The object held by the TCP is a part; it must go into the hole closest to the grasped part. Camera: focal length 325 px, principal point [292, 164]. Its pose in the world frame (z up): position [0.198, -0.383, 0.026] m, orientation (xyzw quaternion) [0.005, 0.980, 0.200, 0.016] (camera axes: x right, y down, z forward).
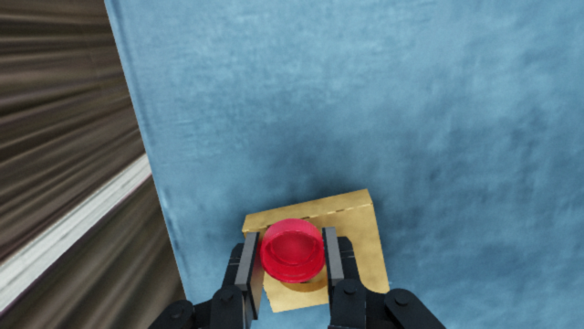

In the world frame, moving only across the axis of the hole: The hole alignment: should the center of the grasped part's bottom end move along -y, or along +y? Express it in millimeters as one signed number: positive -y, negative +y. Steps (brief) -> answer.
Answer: Move right ≈ 6.7 mm, along [-1.00, 0.02, 0.00]
Move to the far side ≈ 23.3 mm, along [0.02, 1.00, 0.00]
y: 6.7 × 0.02 + 23.3 × 1.0 = 23.4 mm
=> -23.4
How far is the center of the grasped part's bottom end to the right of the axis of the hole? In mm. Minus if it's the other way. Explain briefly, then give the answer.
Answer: Leading end at [292, 242], hole at [304, 268]
Gap along the axis ≈ 7.4 mm
Pushed straight in, it lands at [293, 234]
Its miss has a component of 12.0 px left
Scale that way ≈ 1.78 px/mm
Offset = 12.0 / 1.78 = 6.7 mm
=> -6.7
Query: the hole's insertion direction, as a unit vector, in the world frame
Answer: [0.00, 0.00, -1.00]
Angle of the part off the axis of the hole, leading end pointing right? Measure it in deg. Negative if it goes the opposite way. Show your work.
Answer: Leading end at [292, 242]
10 mm back along its center line: [292, 255]
If it were straight, that would be at [292, 255]
The difference has a component of 0.4 px right
At about 2.0 px/mm, that's 0.4 / 2.0 = 0.2 mm
Its back end leans asin(0.2 / 10) = 1° that way, so its leading end points left
=> -1
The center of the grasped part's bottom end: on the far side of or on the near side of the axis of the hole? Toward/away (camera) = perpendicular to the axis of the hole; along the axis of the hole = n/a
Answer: near side
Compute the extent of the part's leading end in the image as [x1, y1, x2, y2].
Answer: [262, 217, 323, 266]
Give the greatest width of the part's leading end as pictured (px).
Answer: 61 px
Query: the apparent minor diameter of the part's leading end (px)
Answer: 49 px
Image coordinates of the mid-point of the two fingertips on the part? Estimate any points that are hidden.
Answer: [292, 251]
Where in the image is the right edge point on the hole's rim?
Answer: [335, 269]
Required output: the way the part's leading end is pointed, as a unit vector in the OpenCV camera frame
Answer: [0.01, -0.40, 0.91]
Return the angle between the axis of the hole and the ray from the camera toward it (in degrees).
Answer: 41°
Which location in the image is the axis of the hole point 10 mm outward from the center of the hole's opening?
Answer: [304, 281]
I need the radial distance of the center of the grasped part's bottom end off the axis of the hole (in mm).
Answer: 24.3 mm
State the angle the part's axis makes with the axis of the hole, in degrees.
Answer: 1°
